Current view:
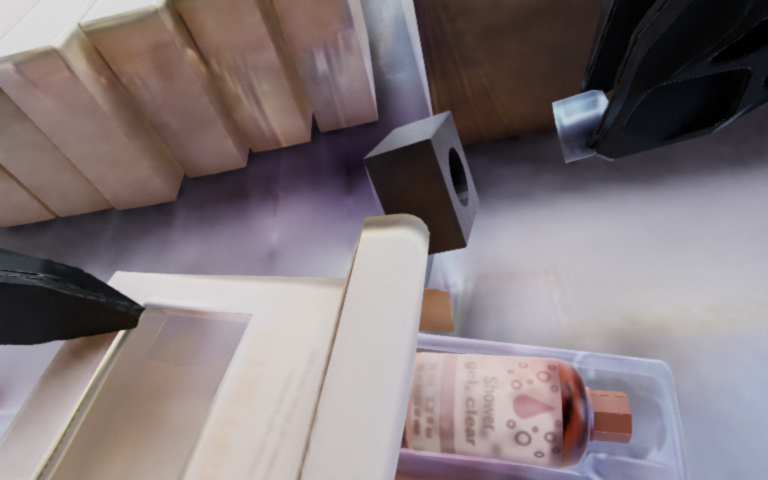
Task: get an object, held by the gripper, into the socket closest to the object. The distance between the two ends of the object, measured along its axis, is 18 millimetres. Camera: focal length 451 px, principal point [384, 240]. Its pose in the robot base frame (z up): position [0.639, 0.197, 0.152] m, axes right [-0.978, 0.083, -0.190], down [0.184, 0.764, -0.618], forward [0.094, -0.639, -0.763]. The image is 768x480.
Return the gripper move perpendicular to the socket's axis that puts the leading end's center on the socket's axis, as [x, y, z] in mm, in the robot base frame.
[-0.6, 2.7, -3.8]
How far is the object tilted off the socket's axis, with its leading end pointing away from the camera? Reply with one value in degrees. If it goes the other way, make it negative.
+1
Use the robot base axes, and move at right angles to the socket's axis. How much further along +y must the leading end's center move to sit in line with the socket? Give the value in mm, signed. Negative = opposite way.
+3
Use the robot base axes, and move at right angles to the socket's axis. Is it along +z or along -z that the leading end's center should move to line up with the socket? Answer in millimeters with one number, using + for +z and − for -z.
-4
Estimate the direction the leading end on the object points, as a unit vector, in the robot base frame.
[0.94, -0.19, -0.29]
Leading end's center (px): [558, 133]
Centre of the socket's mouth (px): [459, 177]
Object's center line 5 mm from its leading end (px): [577, 127]
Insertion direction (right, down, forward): [-0.89, 0.20, 0.41]
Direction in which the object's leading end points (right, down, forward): [-0.88, 0.20, 0.43]
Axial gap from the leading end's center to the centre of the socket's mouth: 30 mm
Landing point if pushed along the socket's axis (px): [454, 162]
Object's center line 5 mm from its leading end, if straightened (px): [577, 127]
